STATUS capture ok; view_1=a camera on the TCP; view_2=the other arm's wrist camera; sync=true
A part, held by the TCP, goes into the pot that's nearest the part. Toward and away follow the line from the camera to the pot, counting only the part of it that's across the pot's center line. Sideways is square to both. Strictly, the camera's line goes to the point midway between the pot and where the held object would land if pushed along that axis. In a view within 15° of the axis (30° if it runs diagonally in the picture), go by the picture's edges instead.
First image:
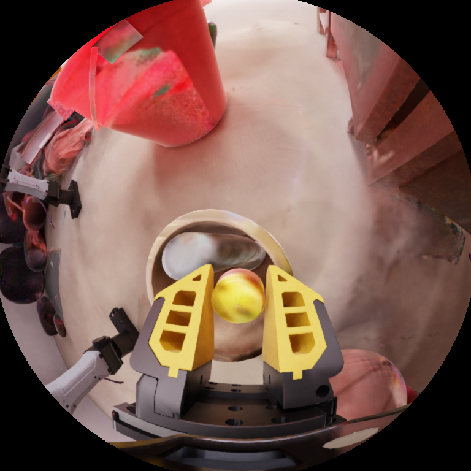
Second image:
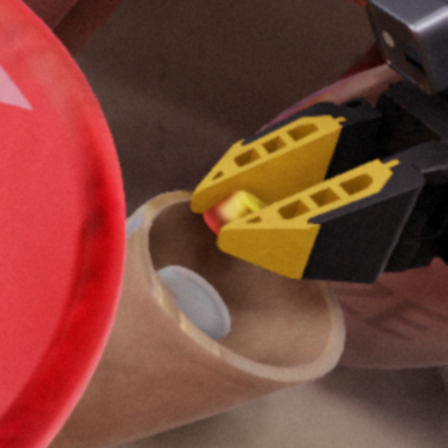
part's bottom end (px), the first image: (240, 290)
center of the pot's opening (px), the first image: (206, 296)
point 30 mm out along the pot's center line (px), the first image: (184, 312)
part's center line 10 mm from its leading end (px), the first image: (238, 298)
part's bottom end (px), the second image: (225, 230)
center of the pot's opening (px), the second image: (240, 278)
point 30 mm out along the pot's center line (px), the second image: (299, 245)
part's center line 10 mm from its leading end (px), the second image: (244, 217)
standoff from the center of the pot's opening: 6.0 mm
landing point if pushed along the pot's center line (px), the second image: (215, 236)
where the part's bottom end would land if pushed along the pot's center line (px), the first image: (242, 287)

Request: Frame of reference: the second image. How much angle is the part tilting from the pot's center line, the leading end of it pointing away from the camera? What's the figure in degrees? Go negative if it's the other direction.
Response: -13

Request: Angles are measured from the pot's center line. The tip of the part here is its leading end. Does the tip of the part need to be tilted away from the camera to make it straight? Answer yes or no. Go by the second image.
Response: yes

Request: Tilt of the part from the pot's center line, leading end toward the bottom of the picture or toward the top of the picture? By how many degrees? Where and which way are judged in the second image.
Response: 2 degrees down
